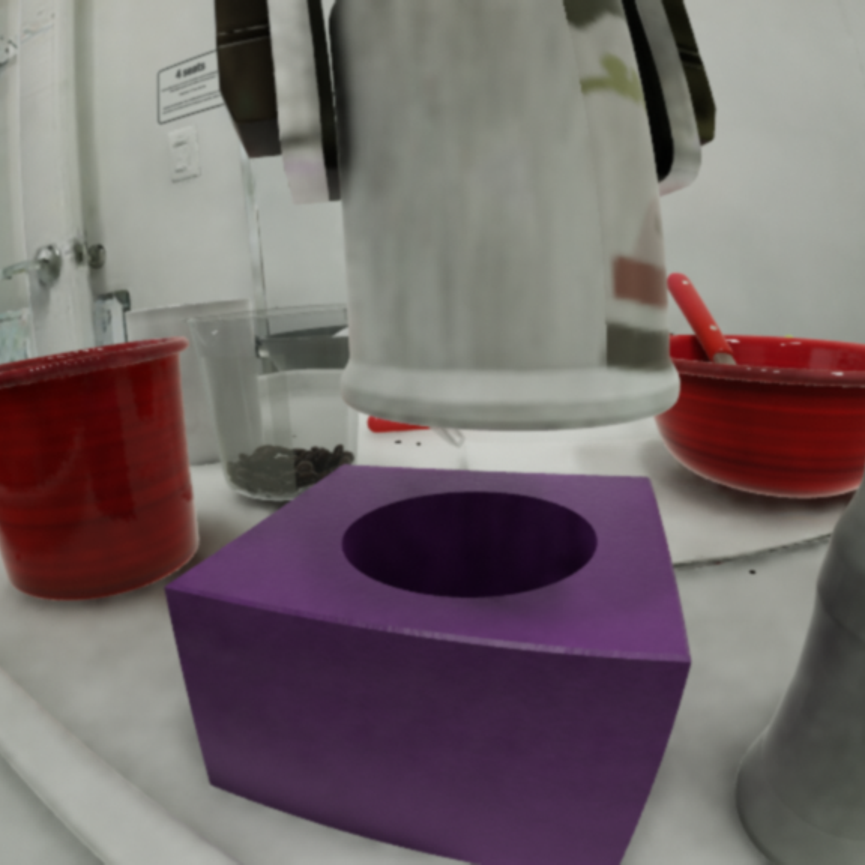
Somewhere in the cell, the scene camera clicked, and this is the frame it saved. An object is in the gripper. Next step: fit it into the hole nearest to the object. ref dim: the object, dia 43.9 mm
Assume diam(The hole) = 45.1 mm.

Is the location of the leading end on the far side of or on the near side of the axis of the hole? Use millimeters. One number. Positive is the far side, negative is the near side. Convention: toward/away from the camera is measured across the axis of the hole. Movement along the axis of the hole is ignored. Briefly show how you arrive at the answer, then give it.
Leading end at (510, 393), hole at (469, 534)
Gap along the axis ≈ 27.9 mm
Pushed straight in, it lands at (507, 587)
Its miss has a component of 52.9 px to the near side
Scale that way ≈ 2.72 px/mm
Offset = 52.9 / 2.72 = 19.4 mm
Answer: -19.4
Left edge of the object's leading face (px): (346, 396)
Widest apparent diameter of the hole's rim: 255 px
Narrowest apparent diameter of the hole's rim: 106 px
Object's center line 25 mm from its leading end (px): (500, 198)
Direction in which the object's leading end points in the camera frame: [0.08, 0.97, 0.22]
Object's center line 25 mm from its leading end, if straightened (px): (496, 199)
